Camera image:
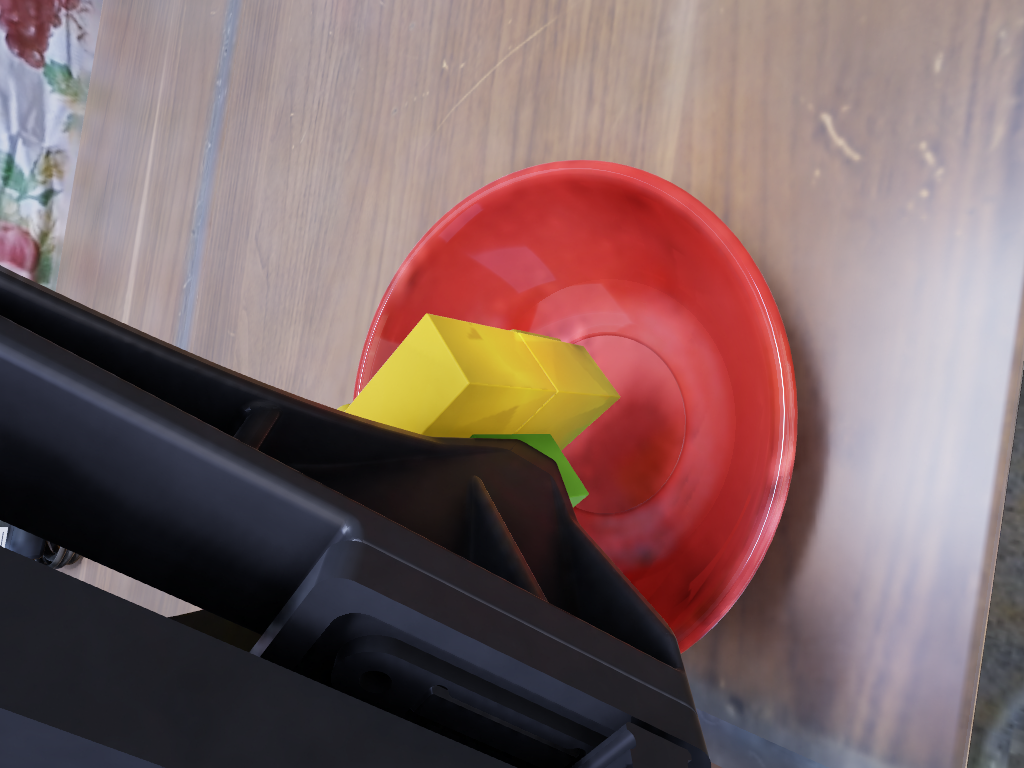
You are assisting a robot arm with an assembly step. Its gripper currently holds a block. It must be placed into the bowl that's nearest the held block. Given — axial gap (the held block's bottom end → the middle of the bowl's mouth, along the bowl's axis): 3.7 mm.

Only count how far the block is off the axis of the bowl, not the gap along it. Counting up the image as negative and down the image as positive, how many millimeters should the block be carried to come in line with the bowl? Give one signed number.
-8 mm

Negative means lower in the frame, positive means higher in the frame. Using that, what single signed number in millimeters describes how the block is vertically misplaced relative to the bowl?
-8 mm

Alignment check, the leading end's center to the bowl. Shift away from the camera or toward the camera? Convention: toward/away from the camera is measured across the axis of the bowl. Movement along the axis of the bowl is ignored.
Away

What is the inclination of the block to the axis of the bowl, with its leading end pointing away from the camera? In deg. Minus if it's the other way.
0

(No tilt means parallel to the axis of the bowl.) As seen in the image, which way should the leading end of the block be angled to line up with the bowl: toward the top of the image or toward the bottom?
bottom

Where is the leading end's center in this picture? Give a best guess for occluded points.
(528,440)

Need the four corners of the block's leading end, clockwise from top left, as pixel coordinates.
(451,475), (583,345), (621,397), (478,525)

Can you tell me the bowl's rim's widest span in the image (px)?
504

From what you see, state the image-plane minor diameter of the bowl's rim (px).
414

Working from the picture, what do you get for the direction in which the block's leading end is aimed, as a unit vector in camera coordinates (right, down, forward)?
[0.60, 0.06, 0.80]

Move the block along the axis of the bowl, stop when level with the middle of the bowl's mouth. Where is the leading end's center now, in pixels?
(535,440)

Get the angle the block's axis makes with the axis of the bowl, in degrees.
3
